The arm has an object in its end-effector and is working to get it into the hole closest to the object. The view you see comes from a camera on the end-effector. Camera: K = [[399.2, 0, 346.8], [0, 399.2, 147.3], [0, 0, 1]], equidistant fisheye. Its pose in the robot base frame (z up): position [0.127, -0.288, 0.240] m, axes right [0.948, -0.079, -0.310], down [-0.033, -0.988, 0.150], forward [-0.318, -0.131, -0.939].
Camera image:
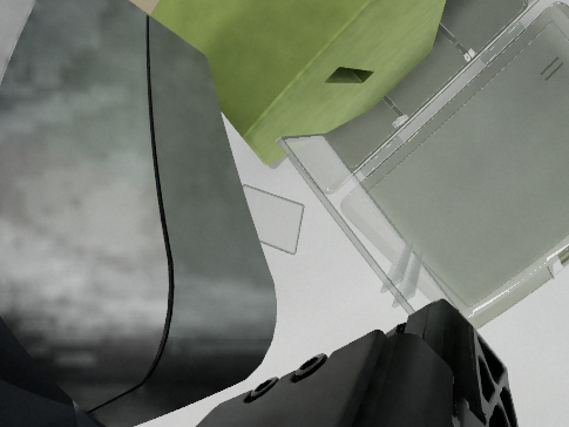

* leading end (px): x=303, y=136
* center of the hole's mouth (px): x=352, y=76
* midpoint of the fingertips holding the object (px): x=438, y=314
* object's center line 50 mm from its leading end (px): x=396, y=259
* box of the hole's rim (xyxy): [323, 66, 374, 83]
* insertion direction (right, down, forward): [-0.66, -0.74, 0.10]
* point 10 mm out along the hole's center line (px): x=371, y=96
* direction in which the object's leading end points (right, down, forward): [-0.60, -0.79, 0.11]
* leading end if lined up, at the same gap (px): x=366, y=90
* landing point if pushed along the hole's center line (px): x=288, y=120

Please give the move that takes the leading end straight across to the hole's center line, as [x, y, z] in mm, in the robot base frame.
[16.3, 13.3, -22.1]

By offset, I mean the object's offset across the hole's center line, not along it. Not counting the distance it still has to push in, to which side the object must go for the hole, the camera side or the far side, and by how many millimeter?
To the far side, 15 mm.

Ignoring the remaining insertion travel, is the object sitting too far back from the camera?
No.

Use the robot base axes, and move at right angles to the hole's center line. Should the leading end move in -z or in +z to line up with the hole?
-z

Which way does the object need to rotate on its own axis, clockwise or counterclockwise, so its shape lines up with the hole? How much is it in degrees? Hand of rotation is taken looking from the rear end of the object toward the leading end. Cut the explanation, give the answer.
counterclockwise, 6 degrees

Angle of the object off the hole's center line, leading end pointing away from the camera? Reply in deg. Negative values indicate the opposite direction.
1

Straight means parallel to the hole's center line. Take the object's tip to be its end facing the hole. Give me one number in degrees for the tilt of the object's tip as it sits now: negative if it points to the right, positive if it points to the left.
-4°

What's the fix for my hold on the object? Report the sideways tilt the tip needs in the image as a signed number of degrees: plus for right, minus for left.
-4°

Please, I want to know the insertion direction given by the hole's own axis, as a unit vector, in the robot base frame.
[-0.63, 0.77, 0.00]
